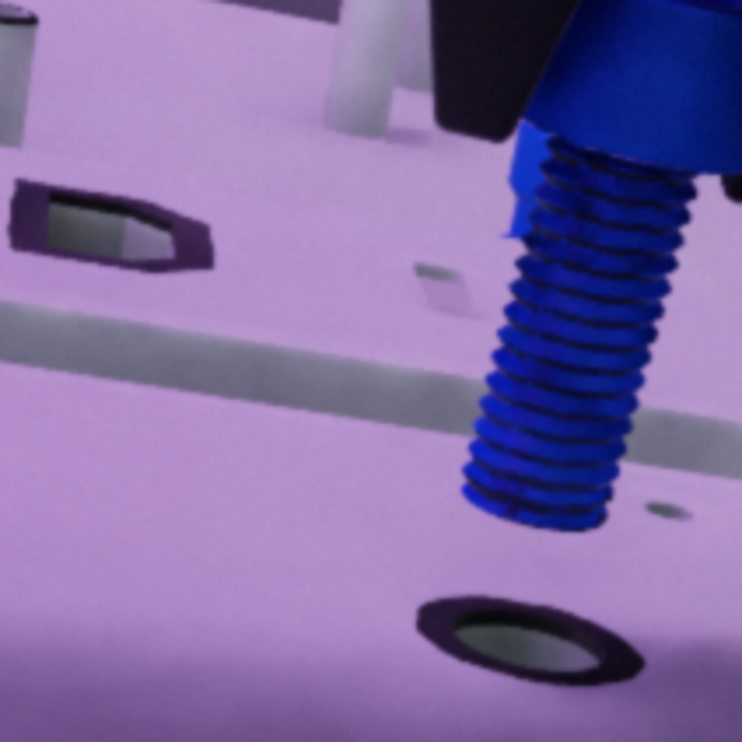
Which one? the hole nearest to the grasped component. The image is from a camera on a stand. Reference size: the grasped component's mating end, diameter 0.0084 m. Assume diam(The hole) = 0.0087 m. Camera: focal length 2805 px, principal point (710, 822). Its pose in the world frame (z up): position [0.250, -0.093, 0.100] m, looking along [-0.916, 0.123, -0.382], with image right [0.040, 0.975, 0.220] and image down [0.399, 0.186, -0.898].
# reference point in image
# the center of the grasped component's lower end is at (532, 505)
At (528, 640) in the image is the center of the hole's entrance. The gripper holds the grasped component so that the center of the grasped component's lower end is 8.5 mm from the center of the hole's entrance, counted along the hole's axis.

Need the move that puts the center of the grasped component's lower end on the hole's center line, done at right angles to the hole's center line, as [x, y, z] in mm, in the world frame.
[-2.5, 1.5, 0.0]
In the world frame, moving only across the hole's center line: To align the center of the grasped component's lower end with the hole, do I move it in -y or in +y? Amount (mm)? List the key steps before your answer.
Move right ≈ 1.3 mm, along [0.05, 1.00, 0.00]
Move away from the camera ≈ 2.6 mm, along [-1.00, 0.05, 0.00]
y: 1.3 × 1.0 + 2.6 × 0.05 = 1.4 mm
Answer: +y, 1.4 mm
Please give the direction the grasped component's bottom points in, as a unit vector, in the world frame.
[0.01, -0.03, -1.00]
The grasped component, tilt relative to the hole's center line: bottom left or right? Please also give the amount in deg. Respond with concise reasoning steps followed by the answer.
Bottom at (532, 505)
20 mm back along its center line: (619, 140)
If it were straight, that would be at (608, 138)
The difference has a component of 11.1 px right
At about 19.52 px/mm, that's 11.1 / 19.52 = 0.6 mm
Its top leans asin(0.6 / 20) = 2° that way, so its bottom points left
Answer: left, 2°
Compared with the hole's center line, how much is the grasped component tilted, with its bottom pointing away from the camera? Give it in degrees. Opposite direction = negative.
-1
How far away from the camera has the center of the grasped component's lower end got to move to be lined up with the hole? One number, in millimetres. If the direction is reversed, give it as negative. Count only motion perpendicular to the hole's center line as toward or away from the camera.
2.6
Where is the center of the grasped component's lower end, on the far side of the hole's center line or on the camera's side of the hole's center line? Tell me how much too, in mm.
camera's side, 2.6 mm
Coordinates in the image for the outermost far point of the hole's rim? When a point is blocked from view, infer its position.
(533, 614)
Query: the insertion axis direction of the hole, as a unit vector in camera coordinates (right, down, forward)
[-0.22, 0.90, 0.38]
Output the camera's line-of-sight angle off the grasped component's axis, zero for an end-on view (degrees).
74°
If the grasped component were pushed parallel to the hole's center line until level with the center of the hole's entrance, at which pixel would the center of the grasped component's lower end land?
(502, 650)
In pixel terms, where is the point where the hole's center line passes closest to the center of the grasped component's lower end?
(559, 496)
